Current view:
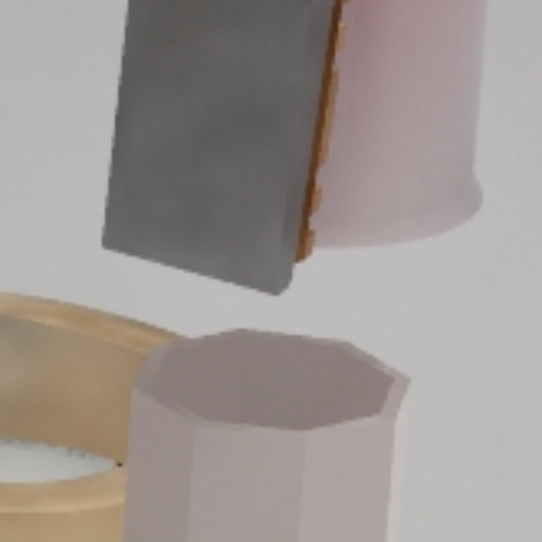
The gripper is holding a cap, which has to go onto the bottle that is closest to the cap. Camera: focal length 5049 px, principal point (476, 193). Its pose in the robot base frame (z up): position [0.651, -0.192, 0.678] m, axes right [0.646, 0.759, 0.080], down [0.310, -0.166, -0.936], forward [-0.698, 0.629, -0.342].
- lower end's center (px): (296, 182)
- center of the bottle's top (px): (271, 381)
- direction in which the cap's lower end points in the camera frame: [-0.08, 0.94, 0.33]
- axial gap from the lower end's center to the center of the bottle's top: 19.0 mm
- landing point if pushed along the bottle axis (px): (281, 390)
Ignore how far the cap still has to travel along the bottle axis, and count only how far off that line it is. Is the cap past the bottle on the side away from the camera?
No
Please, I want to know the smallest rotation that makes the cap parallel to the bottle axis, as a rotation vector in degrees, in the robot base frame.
[1, 1, 0]
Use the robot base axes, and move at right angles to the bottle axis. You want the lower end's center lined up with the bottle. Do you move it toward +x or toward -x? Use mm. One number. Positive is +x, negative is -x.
-2.0
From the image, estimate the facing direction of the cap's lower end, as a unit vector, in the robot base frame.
[0.01, -0.01, -1.00]
